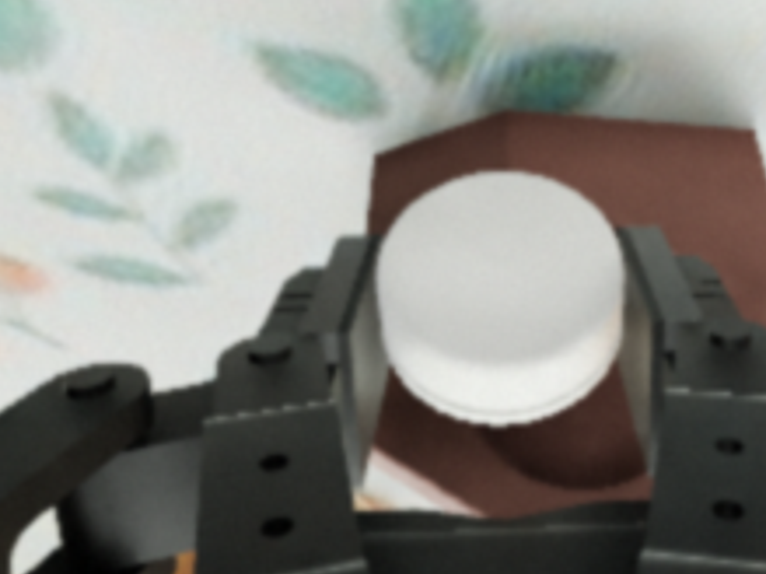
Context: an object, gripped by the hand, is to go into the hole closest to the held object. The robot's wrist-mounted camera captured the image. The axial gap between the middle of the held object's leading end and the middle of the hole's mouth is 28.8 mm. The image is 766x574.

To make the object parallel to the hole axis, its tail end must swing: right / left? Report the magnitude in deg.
0°
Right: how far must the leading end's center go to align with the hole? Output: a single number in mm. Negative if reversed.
13.0
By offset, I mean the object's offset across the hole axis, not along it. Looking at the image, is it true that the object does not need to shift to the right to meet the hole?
No
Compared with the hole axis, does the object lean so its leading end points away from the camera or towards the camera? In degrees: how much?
9° towards
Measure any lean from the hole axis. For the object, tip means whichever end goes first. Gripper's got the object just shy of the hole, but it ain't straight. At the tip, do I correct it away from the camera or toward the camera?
Away
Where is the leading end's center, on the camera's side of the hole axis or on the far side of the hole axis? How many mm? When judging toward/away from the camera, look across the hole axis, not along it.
1.2 mm to the camera's side
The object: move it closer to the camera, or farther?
Farther
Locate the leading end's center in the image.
(502, 314)
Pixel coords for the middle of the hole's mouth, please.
(580, 368)
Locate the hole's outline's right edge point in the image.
(699, 368)
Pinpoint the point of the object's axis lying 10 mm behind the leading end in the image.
(500, 278)
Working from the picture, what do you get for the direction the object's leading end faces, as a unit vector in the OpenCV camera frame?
[0.01, 0.63, 0.77]
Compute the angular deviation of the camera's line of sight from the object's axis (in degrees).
32
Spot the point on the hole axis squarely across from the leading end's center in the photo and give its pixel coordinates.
(585, 306)
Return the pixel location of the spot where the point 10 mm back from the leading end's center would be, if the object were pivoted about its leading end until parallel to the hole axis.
(500, 288)
